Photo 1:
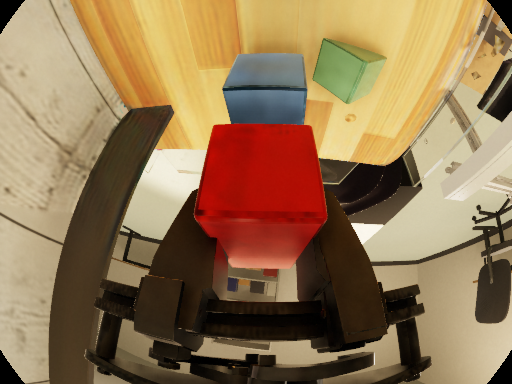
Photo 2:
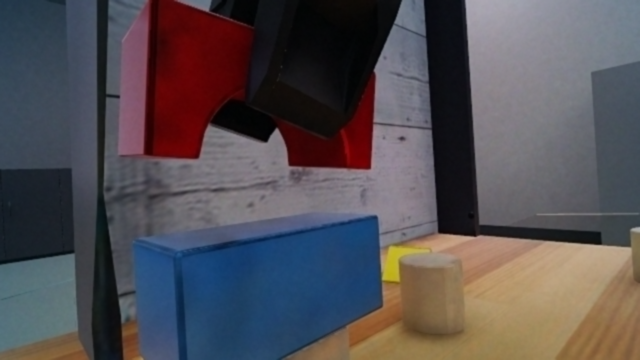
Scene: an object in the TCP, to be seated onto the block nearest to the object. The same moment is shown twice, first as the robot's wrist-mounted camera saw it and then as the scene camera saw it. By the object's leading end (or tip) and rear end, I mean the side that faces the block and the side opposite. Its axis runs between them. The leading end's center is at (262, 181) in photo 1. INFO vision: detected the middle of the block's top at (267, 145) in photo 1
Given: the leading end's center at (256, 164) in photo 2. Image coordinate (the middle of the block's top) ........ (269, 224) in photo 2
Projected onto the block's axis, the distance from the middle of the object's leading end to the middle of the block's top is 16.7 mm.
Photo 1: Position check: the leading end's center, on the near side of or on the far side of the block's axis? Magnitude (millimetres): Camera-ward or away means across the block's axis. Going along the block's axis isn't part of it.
2.6 mm to the far side

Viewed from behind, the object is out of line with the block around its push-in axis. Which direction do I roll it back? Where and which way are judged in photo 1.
Counterclockwise

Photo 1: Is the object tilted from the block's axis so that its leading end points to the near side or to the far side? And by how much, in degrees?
4° to the far side

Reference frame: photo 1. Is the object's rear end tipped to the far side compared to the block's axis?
no

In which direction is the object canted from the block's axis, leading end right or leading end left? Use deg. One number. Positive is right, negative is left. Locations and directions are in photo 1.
-5

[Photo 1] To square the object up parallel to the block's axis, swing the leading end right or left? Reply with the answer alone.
right
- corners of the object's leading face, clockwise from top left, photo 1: (212, 123), (313, 124), (290, 213), (235, 212)
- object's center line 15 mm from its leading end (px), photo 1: (262, 216)
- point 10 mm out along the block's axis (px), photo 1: (265, 164)
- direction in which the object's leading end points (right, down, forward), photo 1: [0.04, -0.86, 0.51]
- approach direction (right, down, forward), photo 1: [0.12, -0.89, 0.44]
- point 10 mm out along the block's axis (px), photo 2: (267, 188)
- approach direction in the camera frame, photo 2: [0.06, 1.00, 0.00]
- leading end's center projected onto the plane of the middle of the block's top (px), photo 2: (260, 226)
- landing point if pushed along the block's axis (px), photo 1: (266, 148)
